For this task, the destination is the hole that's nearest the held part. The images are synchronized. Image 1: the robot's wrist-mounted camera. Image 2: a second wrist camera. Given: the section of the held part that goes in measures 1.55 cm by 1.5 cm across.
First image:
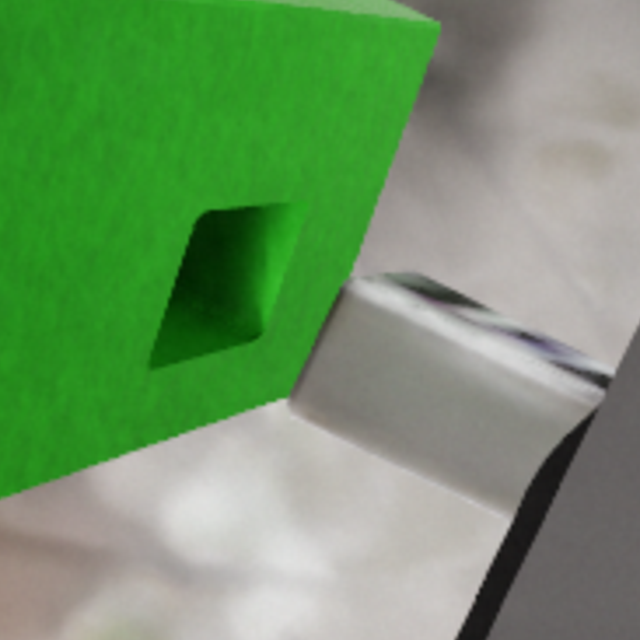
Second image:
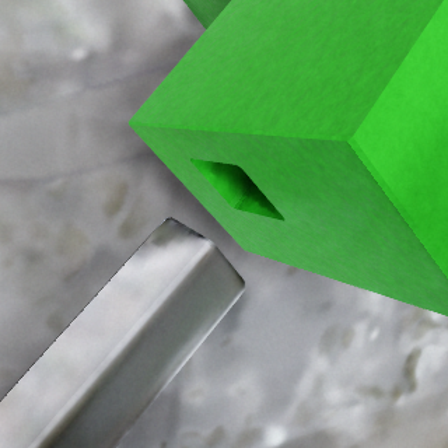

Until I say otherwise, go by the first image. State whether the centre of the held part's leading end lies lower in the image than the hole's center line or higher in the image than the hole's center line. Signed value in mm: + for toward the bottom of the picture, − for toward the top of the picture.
-0.1
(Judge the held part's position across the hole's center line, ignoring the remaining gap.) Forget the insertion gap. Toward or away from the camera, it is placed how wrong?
Too much toward the camera
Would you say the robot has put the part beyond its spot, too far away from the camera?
No
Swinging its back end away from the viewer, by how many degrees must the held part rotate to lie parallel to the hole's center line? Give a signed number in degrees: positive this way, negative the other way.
-7
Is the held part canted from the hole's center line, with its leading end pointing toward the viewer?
yes
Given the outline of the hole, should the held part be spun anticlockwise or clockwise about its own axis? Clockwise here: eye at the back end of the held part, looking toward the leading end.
anticlockwise
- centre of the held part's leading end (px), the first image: [345, 335]
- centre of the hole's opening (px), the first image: [232, 280]
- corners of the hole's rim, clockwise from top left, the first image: [198, 211], [311, 198], [261, 339], [144, 372]
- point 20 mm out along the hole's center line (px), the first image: [412, 369]
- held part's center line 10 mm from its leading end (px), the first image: [441, 380]
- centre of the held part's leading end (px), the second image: [208, 249]
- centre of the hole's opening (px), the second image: [235, 188]
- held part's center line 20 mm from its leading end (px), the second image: [137, 330]
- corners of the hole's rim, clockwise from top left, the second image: [187, 157], [239, 165], [287, 221], [232, 208]
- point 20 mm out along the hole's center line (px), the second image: [177, 268]
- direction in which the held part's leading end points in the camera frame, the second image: [0.67, -0.69, 0.27]
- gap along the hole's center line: 13.7 mm
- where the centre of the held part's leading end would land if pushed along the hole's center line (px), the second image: [247, 194]
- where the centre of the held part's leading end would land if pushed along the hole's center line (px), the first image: [219, 272]
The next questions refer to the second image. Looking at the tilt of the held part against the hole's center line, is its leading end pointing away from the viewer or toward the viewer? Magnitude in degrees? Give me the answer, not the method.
4° toward
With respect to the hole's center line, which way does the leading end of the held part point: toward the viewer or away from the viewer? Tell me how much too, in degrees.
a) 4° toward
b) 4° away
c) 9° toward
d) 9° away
a
